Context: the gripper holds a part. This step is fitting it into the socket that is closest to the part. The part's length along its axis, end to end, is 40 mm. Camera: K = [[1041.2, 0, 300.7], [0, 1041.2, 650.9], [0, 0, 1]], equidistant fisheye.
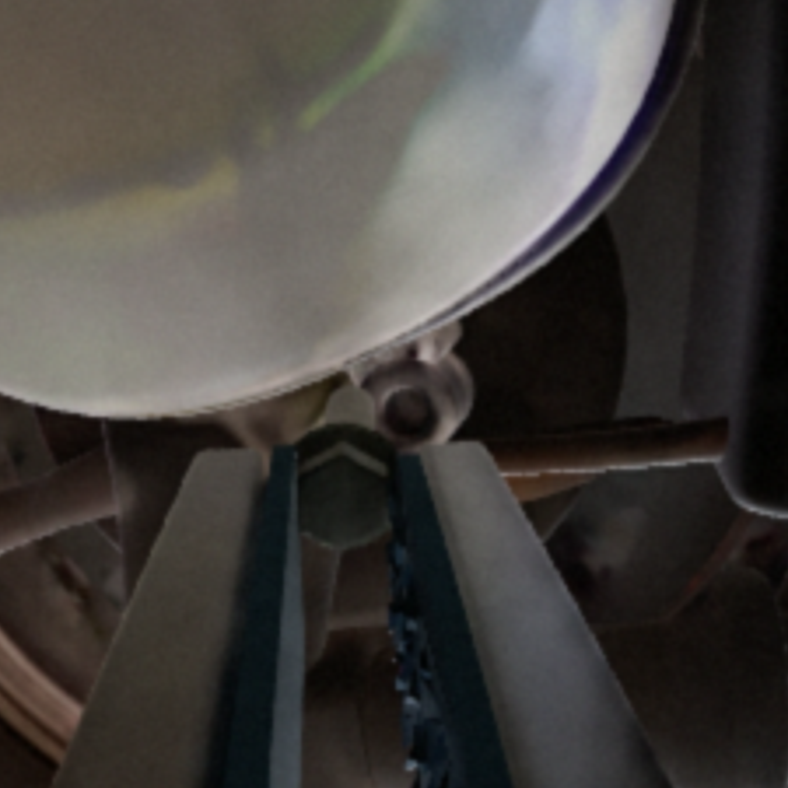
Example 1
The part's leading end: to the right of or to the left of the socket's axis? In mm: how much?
Left, 3.5 mm

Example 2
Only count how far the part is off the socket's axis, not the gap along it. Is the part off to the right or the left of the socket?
It's off to the left.

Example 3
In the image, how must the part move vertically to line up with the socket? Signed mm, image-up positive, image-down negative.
-3.2 mm

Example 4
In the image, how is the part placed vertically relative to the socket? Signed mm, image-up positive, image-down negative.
+3.2 mm

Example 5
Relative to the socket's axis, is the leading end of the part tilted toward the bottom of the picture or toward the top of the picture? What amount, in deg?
Up, 4°

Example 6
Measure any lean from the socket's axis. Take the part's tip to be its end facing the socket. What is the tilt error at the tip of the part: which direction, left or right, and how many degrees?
Left, 11°

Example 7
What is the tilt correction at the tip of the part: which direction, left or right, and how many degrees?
Right, 11°

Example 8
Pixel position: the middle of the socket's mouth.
(404, 410)

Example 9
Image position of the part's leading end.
(351, 407)

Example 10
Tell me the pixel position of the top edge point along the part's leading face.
(351, 383)

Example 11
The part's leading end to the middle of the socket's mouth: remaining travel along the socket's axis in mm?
Hard to tell when looking along the axis: probably 7 to 23 mm. A side view would settle it.

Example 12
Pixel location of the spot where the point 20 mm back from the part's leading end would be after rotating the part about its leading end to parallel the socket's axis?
(312, 433)

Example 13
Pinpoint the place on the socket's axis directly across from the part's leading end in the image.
(378, 433)

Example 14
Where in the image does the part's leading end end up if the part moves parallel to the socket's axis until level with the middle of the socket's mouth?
(380, 387)
